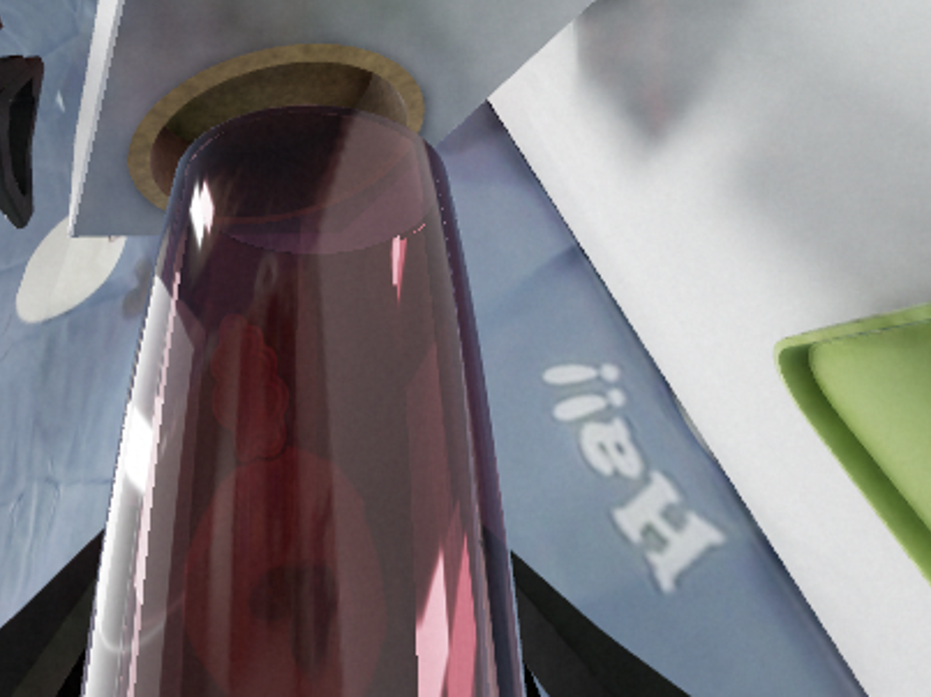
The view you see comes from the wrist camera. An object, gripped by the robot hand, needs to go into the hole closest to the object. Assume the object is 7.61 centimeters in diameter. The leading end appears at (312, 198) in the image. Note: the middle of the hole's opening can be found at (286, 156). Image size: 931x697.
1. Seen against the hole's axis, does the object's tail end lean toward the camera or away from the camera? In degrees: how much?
toward, 7.1°
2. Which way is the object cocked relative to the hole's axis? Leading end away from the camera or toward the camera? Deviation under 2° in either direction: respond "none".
away
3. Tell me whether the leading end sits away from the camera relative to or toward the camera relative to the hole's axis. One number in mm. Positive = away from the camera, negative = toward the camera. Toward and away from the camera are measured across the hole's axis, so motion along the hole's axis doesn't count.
1
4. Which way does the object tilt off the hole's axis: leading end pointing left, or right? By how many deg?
right, 14.1°
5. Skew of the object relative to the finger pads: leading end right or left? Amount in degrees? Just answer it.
left, 1.1°
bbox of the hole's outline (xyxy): [150, 61, 406, 217]
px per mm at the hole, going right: 3.3
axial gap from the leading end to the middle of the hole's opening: 16 mm
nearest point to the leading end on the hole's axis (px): (297, 201)
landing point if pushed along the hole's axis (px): (299, 153)
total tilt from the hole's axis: 15.8°
